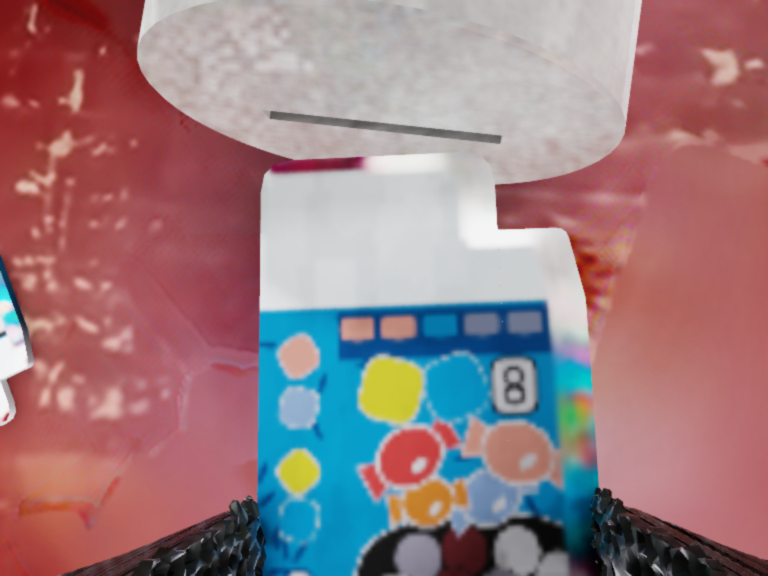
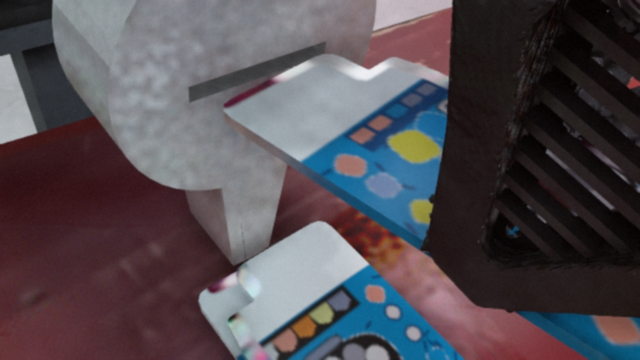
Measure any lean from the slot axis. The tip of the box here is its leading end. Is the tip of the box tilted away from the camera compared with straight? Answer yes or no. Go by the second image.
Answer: no

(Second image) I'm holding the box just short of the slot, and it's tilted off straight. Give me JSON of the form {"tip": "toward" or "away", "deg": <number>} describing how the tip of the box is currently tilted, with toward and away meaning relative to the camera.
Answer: {"tip": "toward", "deg": 4}

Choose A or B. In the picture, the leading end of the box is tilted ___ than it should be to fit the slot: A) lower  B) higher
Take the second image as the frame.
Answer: A

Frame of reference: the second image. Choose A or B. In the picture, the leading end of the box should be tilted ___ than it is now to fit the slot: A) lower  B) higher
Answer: B
